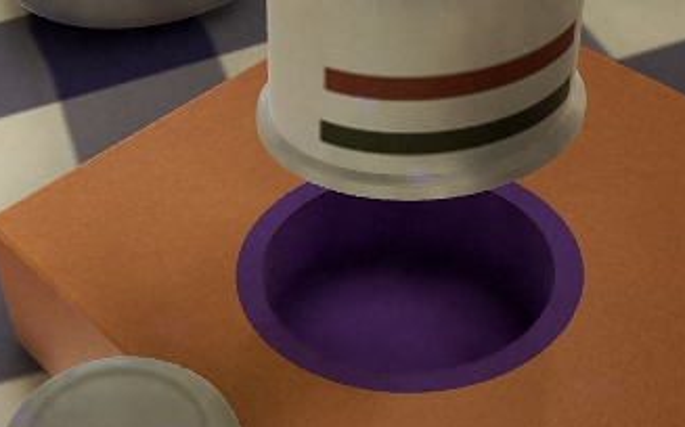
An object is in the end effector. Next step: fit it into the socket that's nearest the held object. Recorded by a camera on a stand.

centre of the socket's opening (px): [403, 266]
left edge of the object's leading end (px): [258, 119]
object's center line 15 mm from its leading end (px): [419, 20]
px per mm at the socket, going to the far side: 4.2
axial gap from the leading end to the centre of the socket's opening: 31.0 mm
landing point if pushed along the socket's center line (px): [404, 269]
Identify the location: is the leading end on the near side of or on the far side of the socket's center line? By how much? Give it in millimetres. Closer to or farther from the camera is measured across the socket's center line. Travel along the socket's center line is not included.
near side, 0.6 mm
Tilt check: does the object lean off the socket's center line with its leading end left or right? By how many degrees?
right, 1 degree
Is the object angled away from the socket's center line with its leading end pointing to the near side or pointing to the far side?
near side
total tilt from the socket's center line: 6 degrees
